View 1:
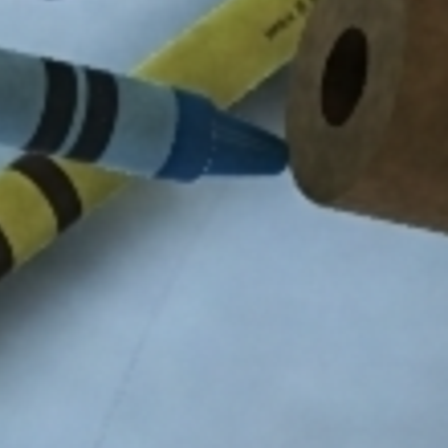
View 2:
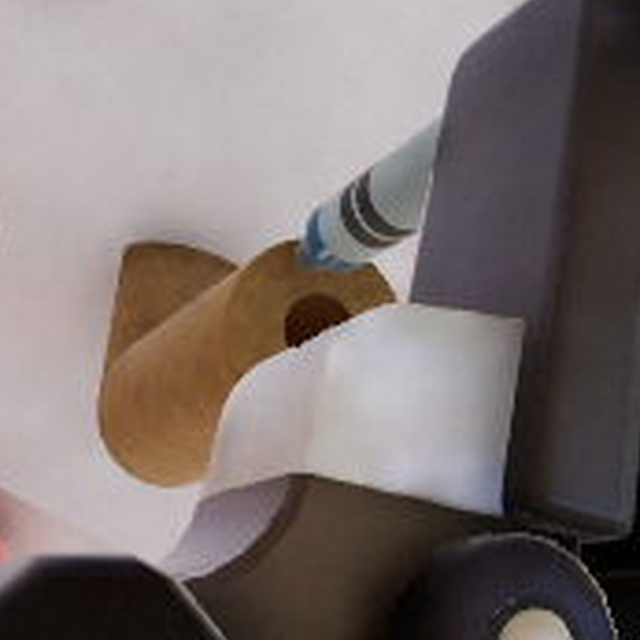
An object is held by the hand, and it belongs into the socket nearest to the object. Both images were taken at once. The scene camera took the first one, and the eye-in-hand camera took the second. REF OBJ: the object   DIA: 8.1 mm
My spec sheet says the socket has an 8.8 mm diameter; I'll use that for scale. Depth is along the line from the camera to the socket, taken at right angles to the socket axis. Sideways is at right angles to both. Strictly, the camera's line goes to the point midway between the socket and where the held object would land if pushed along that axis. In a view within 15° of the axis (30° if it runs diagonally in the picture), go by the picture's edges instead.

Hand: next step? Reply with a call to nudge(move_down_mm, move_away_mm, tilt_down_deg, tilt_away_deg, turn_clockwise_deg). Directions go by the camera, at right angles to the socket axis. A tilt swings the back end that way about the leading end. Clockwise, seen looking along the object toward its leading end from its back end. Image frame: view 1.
nudge(-7.9, -1.6, 0, 0, 0)
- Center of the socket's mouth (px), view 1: [344, 76]
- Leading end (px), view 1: [287, 159]
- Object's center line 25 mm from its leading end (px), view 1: [23, 101]
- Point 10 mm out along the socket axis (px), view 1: [239, 52]
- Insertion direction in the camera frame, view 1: [0.90, 0.20, 0.39]
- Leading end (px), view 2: [306, 258]
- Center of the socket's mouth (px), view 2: [319, 330]
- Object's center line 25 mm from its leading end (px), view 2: [406, 190]
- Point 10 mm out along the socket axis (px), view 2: [357, 310]
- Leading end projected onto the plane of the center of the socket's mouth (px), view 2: [297, 264]
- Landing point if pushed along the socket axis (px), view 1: [316, 165]
